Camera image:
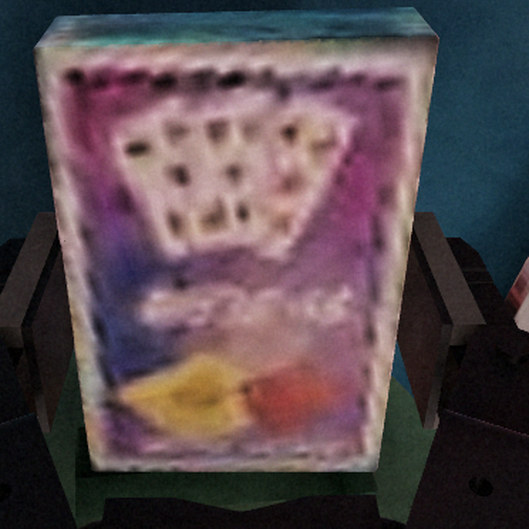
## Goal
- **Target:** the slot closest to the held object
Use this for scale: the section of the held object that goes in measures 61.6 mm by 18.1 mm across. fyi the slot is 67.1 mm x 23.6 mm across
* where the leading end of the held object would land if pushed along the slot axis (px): [234, 458]
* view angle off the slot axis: 38.7 degrees
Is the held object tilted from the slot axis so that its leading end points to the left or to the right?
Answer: right
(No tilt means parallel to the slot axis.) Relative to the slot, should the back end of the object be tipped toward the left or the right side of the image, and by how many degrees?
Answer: Toward the right side, 7.3 degrees
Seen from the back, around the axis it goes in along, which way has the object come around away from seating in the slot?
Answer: Clockwise
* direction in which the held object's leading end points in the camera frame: [-0.01, 0.87, 0.50]
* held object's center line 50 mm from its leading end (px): [236, 255]
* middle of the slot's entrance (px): [226, 458]
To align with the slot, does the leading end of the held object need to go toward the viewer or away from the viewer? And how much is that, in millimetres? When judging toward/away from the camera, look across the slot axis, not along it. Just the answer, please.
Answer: toward, 0.4 mm
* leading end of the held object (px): [236, 443]
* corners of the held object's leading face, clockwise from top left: [106, 415], [365, 412], [379, 473], [93, 477]
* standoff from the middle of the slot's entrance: 5.3 mm
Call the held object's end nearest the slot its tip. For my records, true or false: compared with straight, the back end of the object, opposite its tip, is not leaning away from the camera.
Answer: False
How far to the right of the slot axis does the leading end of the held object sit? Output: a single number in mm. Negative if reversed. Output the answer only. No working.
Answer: +1.7
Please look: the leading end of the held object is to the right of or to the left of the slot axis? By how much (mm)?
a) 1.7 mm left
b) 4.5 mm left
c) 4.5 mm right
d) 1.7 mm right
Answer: d
